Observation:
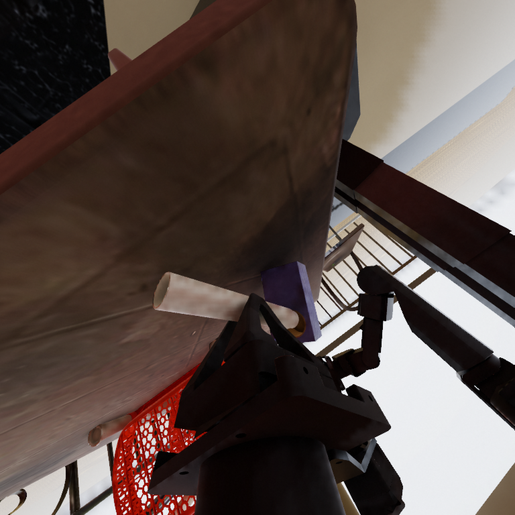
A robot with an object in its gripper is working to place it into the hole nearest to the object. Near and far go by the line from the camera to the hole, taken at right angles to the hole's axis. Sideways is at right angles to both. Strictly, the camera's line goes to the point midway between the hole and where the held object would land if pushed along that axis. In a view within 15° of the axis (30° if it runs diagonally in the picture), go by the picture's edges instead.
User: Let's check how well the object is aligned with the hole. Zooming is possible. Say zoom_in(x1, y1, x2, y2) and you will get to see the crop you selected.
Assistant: zoom_in(220, 260, 320, 360)
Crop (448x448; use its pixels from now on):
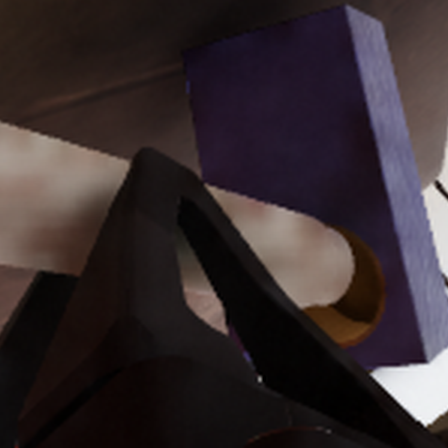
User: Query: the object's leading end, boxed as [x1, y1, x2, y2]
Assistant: [293, 228, 355, 305]
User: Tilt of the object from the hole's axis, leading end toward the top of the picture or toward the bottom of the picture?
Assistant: down
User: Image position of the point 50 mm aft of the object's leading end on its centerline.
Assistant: (193, 236)
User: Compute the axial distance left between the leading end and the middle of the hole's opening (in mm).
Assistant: 4 mm
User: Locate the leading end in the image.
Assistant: (323, 266)
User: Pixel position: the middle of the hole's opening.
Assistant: (327, 284)
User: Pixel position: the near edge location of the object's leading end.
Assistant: (354, 253)
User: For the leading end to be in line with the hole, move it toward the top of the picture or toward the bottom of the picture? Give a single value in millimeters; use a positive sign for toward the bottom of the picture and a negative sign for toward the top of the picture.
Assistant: 5
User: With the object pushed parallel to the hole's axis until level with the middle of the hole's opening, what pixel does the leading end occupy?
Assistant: (329, 264)
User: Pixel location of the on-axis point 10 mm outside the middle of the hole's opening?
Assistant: (313, 289)
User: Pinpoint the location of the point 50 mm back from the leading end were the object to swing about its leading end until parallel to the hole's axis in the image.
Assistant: (240, 291)
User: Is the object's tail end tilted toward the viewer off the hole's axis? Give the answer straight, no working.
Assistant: no
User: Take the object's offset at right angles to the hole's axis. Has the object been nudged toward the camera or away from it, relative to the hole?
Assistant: Toward it
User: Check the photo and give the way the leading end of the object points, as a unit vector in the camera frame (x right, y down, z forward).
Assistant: [0.69, 0.35, 0.64]
